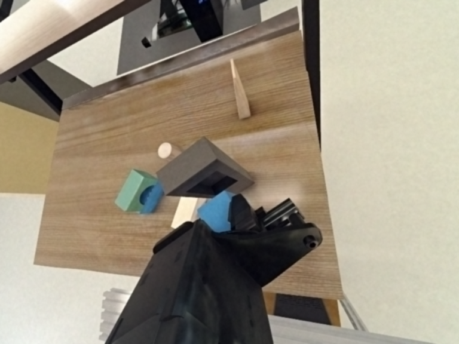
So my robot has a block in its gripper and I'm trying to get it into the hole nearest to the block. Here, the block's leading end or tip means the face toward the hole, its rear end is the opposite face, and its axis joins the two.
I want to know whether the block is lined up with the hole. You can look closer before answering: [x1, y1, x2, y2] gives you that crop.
[160, 140, 260, 240]
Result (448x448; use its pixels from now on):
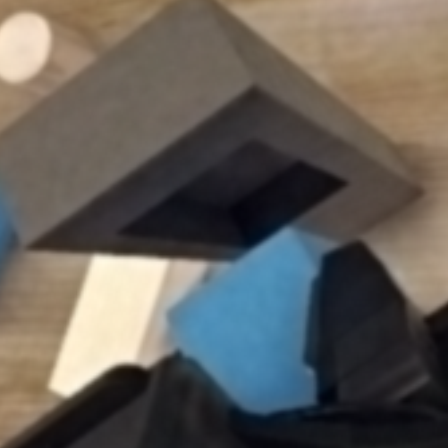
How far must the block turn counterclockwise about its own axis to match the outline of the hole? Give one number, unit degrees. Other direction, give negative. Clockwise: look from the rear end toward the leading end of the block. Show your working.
Across its leading end, its midline runs from [237, 317] to [345, 243]
Matched to the hole, that would run from [237, 317] to [345, 243]
So it's rolled about 0°
Answer: 0
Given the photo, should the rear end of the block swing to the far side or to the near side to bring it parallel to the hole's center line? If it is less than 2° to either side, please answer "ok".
Far side
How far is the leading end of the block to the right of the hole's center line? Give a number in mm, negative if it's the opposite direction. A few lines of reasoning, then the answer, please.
Leading end at [290, 280], hole at [251, 204]
Gap along the axis ≈ 19.4 mm
Pushed straight in, it lands at [249, 205]
Its miss has a component of 2.7 px left
Scale that way ≈ 4.48 px/mm
Offset = 2.7 / 4.48 = 0.6 mm
Answer: -0.6
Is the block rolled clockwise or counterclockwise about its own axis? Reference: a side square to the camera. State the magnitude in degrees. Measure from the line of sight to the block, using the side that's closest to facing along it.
18° counterclockwise
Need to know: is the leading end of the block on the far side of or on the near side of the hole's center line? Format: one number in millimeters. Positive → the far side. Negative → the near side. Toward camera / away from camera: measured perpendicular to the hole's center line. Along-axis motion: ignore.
0.1
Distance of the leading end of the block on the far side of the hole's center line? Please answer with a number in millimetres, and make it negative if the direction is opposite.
0.1
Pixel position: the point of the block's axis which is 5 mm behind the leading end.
[301, 300]
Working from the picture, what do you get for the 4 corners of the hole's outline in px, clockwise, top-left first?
[113, 234], [252, 137], [350, 182], [251, 248]
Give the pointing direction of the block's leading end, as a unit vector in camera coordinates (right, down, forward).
[-0.48, -0.78, 0.40]
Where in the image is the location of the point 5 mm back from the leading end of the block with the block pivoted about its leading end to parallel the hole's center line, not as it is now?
[301, 300]
